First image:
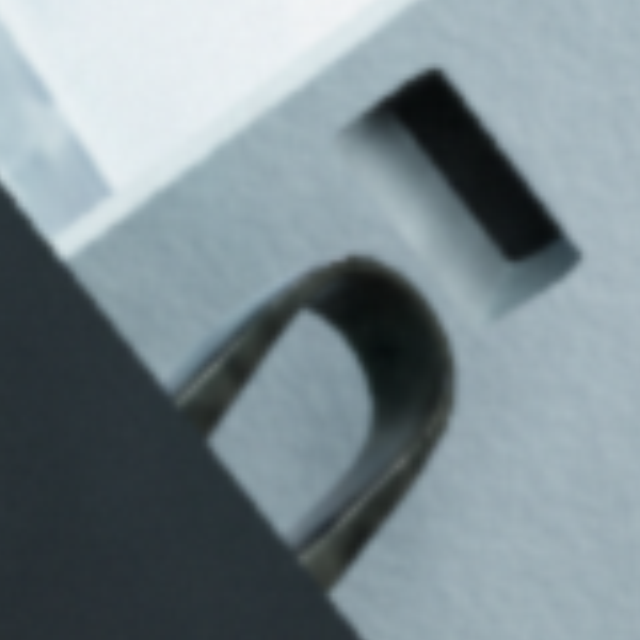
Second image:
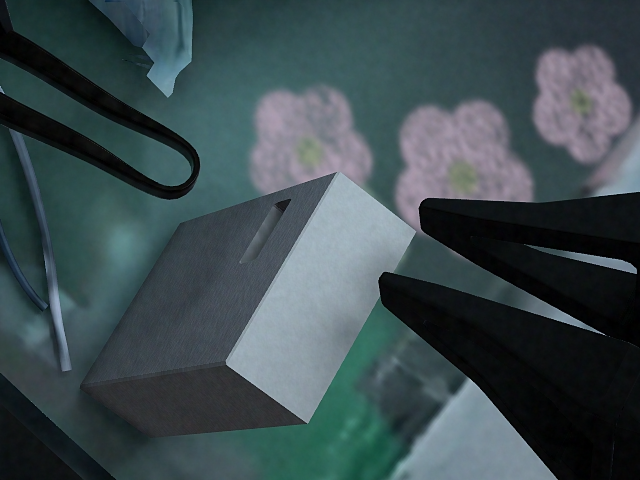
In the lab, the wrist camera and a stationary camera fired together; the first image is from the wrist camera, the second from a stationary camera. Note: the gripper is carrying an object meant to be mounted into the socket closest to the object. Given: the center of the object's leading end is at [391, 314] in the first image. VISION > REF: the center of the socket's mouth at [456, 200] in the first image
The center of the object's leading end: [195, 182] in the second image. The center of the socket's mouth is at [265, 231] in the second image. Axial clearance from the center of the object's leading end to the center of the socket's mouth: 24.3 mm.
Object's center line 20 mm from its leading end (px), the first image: [263, 463]
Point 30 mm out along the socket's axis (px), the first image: [371, 332]
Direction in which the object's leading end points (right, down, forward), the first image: [0.54, -0.57, 0.62]
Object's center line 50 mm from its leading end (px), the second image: [35, 94]
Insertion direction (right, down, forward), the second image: [0.76, 0.58, 0.31]
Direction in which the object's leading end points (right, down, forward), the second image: [0.88, 0.48, 0.01]
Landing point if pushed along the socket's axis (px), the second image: [263, 233]
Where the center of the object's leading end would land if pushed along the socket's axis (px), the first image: [458, 209]

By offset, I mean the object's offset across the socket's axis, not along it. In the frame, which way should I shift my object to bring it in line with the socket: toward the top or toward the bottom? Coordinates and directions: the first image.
top

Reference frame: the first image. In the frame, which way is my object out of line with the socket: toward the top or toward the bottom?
bottom

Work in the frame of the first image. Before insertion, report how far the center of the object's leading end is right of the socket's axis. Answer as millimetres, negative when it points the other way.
+0.2

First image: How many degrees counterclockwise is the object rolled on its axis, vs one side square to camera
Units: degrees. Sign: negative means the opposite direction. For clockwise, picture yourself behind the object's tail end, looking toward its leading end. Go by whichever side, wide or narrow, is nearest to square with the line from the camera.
-17

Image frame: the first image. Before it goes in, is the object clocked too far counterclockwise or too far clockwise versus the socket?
clockwise

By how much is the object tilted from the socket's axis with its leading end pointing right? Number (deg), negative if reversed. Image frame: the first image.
+13

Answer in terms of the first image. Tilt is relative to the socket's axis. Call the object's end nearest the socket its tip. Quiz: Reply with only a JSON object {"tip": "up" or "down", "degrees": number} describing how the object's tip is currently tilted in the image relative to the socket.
{"tip": "up", "degrees": 14}

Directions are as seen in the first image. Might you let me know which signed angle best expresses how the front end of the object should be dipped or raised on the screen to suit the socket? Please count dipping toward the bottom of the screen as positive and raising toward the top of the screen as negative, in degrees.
+14°
